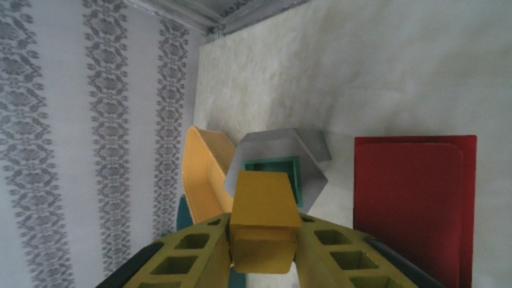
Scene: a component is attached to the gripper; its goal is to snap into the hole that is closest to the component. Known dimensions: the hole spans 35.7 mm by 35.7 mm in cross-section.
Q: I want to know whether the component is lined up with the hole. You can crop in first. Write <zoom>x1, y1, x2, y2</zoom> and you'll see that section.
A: <zoom>170, 118, 340, 288</zoom>
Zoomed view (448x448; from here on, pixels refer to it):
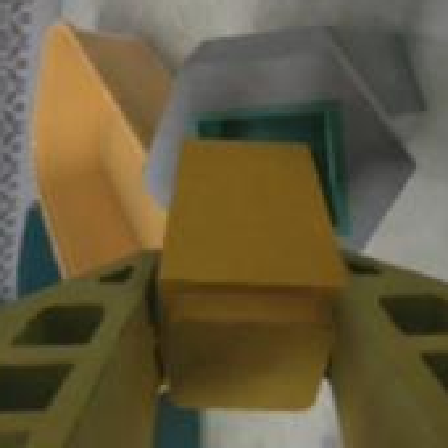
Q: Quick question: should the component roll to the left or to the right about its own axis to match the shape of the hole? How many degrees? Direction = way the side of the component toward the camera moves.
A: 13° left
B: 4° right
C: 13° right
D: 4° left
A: A
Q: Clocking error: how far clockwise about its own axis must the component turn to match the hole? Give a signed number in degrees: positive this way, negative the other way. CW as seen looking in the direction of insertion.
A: -13
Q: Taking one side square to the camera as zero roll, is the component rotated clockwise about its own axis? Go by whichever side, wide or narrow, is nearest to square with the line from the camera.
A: yes
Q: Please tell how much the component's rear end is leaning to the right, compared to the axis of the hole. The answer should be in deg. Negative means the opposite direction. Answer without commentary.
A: +9
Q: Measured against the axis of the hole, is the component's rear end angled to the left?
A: no
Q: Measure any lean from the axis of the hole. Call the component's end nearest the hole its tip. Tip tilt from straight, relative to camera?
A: 8° toward the camera.
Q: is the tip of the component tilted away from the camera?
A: no
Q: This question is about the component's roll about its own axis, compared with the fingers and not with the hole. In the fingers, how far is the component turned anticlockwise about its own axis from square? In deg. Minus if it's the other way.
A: -5
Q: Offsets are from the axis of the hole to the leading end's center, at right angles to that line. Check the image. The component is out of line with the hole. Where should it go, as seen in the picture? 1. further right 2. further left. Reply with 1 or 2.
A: 1
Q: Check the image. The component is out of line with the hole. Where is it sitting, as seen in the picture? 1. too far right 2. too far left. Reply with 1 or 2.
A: 2
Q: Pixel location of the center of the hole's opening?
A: [268, 175]
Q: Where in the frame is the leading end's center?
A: [239, 189]
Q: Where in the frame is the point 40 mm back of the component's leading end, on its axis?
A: [246, 351]
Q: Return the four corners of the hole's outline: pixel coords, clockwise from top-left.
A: [196, 121], [328, 111], [338, 227], [216, 230]
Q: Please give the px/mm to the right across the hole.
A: 3.6
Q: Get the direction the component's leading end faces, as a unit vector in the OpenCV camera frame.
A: [0.00, -0.45, 0.89]
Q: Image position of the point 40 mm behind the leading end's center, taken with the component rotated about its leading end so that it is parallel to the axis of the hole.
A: [212, 324]
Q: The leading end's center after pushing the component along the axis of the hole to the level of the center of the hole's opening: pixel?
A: [243, 174]
